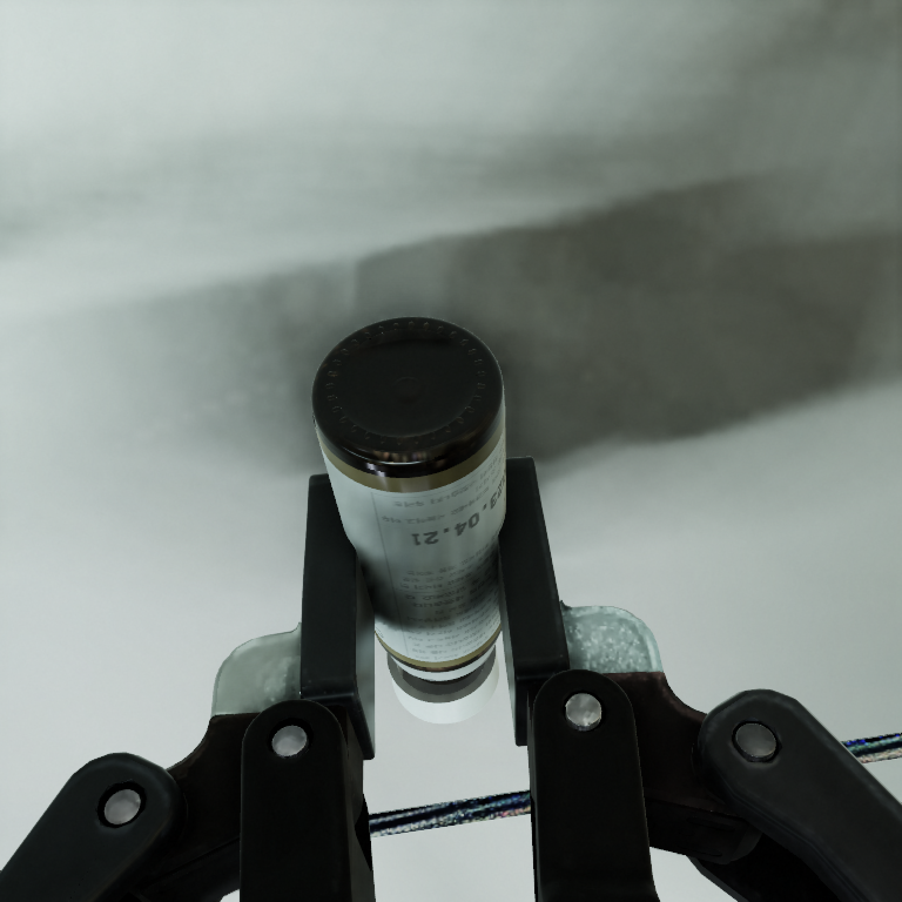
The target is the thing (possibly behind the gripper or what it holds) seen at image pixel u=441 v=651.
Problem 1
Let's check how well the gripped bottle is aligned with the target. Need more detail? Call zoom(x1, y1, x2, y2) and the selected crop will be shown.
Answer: zoom(230, 492, 640, 902)
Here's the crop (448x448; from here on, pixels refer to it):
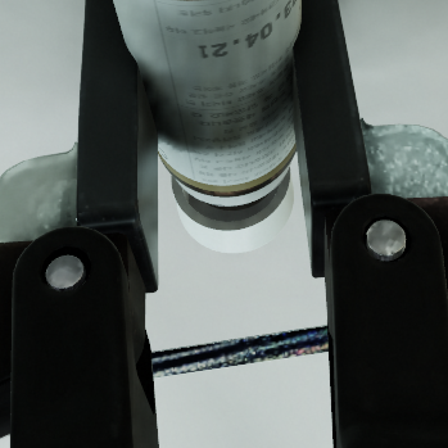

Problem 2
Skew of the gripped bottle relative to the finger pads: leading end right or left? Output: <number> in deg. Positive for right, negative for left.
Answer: 0

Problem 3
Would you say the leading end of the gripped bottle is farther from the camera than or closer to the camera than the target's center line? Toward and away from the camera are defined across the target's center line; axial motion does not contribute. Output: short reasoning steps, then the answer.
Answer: Leading end at (233, 166), target at (230, 174)
Gap along the axis ≈ 5.5 mm
Pushed straight in, it lands at (236, 181)
Its miss has a component of 7.9 px closer to the camera
Scale that way ≈ 5.06 px/mm
Offset = 7.9 / 5.06 = 1.6 mm
=> closer

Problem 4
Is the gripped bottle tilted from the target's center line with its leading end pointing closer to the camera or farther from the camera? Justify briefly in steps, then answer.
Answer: If it were straight, the gripped bottle would be seen about 29° from end-on
It's seen about 24° from end-on
Its tail end leans 29 - 24 = 5° closer to the camera, so its leading end points farther from the camera
=> farther
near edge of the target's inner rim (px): (240, 220)
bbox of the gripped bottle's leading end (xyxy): [186, 123, 279, 211]
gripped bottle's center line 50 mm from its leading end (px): (210, 8)
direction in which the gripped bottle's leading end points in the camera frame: [0.05, 0.59, 0.80]
